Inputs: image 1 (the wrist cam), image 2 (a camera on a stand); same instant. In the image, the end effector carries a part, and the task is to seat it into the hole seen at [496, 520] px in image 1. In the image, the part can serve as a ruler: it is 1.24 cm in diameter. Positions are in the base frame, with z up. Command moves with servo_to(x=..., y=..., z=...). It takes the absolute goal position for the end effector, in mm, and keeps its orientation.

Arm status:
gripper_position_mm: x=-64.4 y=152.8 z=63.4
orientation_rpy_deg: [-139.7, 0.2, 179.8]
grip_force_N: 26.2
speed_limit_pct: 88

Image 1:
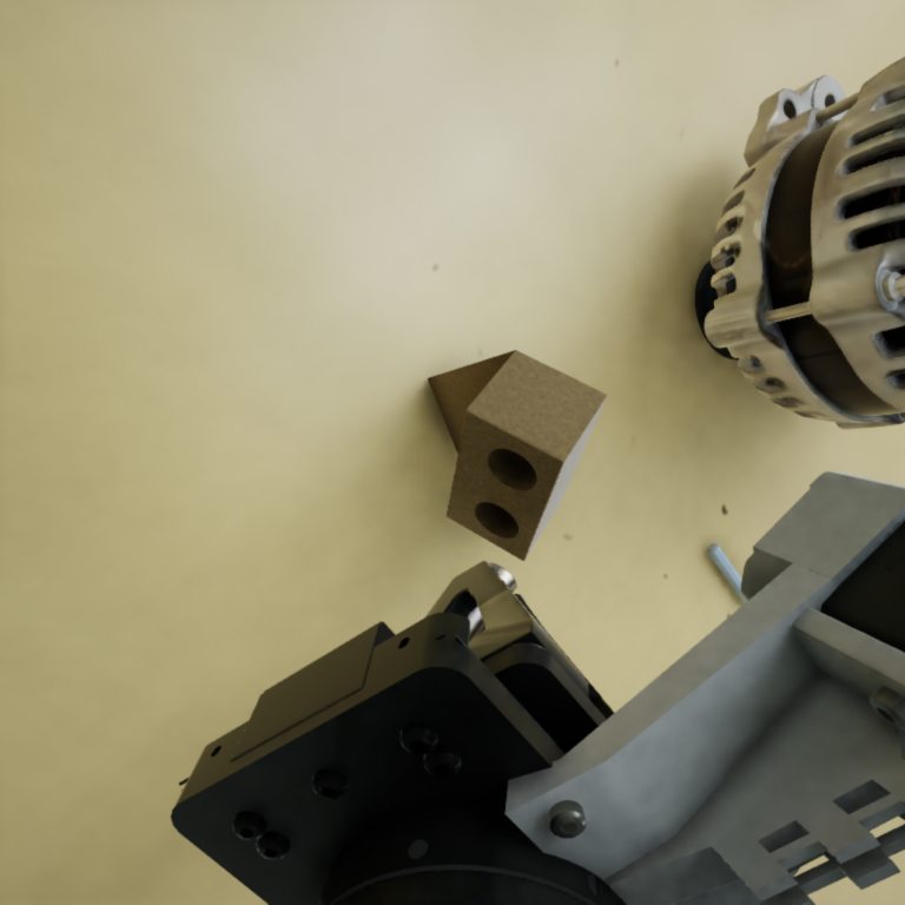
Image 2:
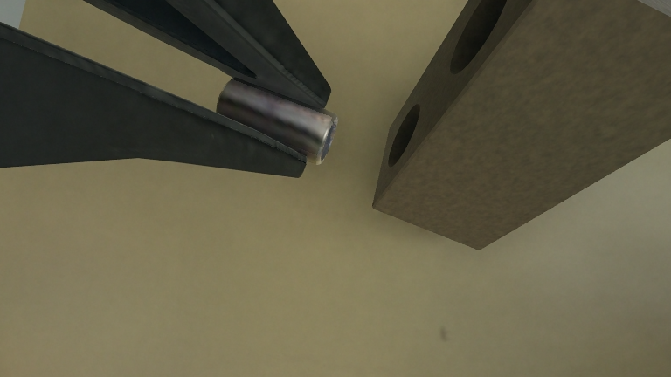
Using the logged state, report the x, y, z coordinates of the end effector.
x=-64.4 y=152.8 z=63.4

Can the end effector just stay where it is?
servo_to(x=-64.4, y=152.8, z=63.4)
